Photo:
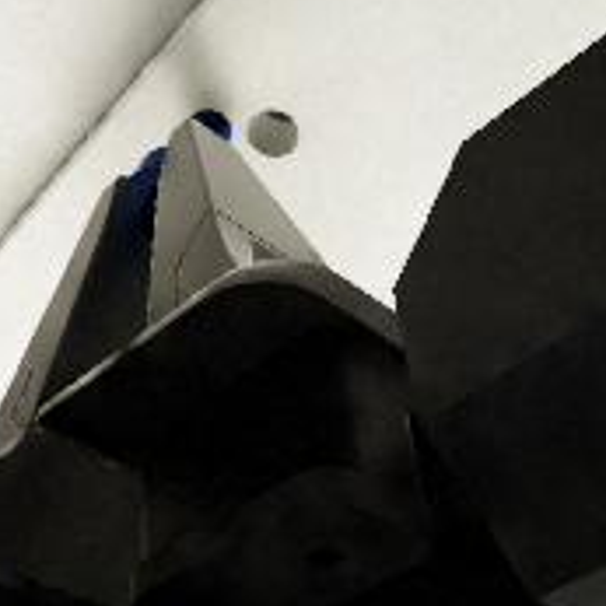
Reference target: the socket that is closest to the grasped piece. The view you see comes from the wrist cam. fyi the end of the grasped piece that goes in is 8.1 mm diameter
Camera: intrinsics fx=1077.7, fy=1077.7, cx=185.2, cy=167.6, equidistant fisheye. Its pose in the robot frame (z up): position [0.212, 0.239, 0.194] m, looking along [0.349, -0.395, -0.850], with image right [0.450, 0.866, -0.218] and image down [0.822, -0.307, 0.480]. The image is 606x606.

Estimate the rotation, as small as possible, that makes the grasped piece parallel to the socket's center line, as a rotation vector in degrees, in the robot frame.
[-1, 4, 0]
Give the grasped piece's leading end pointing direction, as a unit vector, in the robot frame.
[0.08, 0.02, -1.00]
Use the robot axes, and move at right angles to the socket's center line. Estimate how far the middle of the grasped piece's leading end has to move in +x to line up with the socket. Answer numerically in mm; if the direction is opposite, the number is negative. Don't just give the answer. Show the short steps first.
Move right ≈ 10.3 mm, along [0.70, 0.71, 0.00]
Move away from the camera ≈ -2.6 mm, along [0.71, -0.70, 0.00]
x: 10.3 × 0.7 + -2.6 × 0.71 = 5.4 mm
=> +5.4
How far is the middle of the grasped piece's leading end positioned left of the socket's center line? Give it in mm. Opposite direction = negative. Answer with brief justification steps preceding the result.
Leading end at x=209, y=130, socket at x=272, y=133
Gap along the axis ≈ 2.0 mm
Pushed straight in, it lands at x=212, y=124
Its miss has a component of 59.9 px left
Scale that way ≈ 5.82 px/mm
Offset = 59.9 / 5.82 = 10.3 mm
=> +10.3
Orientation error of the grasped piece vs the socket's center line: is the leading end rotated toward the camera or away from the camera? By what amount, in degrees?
Can't tell exactly from this view: somewhere between 14 degrees toward and 23 degrees away. A closer look or another angle would help.
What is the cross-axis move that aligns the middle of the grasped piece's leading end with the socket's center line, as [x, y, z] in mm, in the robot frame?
[5.4, 9.2, 0.0]
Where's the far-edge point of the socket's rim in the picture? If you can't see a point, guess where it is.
x=264, y=155
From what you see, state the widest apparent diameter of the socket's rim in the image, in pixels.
53 px
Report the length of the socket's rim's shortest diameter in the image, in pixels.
46 px
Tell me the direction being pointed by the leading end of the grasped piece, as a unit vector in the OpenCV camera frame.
[0.27, -0.42, 0.87]
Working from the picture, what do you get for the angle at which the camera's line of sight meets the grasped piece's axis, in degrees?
28 degrees
